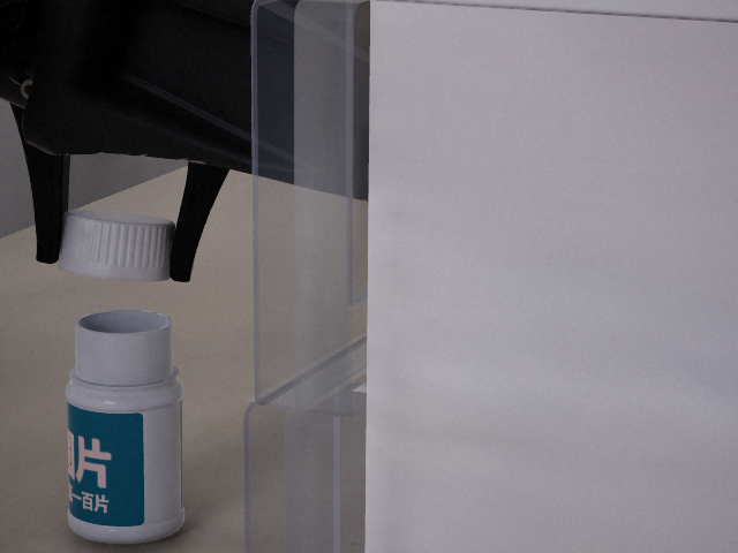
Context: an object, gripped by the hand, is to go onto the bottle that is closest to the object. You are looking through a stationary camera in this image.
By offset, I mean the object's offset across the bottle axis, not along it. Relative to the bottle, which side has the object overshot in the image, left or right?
Left
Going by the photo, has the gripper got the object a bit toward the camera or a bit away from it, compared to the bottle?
A bit away from the camera, 3 mm.
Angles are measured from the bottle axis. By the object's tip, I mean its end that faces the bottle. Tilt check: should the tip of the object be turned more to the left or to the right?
right
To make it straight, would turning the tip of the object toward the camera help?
No
